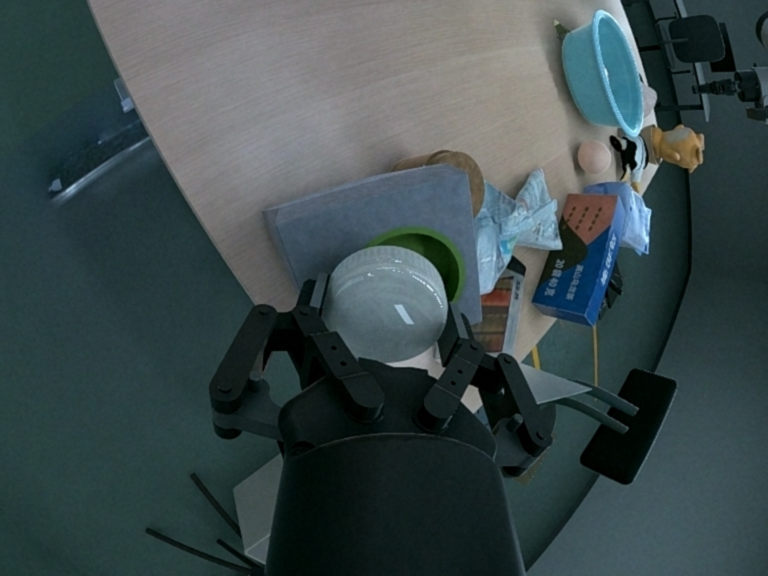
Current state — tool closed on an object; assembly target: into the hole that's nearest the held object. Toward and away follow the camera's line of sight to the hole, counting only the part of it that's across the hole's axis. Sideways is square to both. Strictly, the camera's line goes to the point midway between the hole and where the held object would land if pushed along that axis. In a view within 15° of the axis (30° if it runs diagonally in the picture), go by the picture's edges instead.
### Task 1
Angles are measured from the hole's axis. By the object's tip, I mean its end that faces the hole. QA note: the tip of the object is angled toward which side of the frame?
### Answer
Right
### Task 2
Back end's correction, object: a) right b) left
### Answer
a
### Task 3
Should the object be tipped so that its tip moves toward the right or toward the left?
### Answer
Its tip should move toward the left.
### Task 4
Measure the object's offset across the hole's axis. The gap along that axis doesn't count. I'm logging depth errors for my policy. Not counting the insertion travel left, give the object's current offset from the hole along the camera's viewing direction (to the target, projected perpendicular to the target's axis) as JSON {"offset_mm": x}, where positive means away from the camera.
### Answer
{"offset_mm": -12.4}
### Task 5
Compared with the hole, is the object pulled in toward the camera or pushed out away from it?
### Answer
Pulled in
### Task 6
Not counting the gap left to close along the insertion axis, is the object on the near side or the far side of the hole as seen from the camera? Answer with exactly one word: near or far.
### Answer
near
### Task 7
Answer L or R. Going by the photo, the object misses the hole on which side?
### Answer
L
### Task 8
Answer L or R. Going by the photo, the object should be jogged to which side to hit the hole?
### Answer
R
